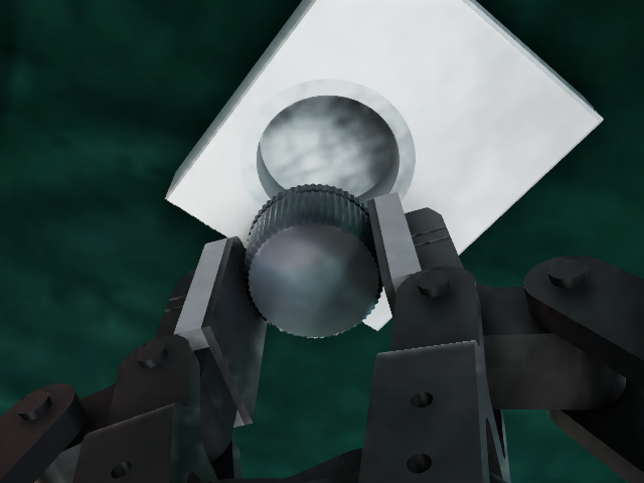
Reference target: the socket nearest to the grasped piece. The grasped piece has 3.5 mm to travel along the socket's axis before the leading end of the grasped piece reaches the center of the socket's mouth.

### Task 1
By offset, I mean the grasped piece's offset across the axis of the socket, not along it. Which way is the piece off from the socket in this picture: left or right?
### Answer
left
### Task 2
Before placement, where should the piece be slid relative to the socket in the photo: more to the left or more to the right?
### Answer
It should be slid more to the right.
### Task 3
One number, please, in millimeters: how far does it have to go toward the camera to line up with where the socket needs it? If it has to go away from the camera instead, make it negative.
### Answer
+18.7 mm
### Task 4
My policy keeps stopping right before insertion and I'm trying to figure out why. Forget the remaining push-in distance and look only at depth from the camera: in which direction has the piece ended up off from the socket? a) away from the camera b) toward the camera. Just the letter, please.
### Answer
a
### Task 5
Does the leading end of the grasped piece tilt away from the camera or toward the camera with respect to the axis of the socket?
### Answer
Away
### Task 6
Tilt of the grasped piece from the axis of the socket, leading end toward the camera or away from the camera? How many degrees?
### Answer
Away, 6.8 deg
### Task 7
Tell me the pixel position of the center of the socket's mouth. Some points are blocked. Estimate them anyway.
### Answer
[327, 163]
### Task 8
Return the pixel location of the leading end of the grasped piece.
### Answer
[314, 245]
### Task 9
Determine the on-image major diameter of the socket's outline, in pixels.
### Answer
143 px
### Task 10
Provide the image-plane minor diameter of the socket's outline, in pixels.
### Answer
129 px
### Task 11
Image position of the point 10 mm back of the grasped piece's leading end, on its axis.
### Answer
[314, 266]
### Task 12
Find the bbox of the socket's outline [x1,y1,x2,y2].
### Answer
[256, 95, 399, 224]
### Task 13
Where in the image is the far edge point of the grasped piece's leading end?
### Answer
[314, 302]
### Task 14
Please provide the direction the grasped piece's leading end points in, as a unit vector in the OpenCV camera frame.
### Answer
[0.00, -0.44, 0.90]
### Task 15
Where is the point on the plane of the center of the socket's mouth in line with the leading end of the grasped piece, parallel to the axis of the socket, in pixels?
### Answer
[314, 237]
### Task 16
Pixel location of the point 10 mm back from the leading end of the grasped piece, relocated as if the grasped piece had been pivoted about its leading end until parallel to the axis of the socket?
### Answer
[313, 271]
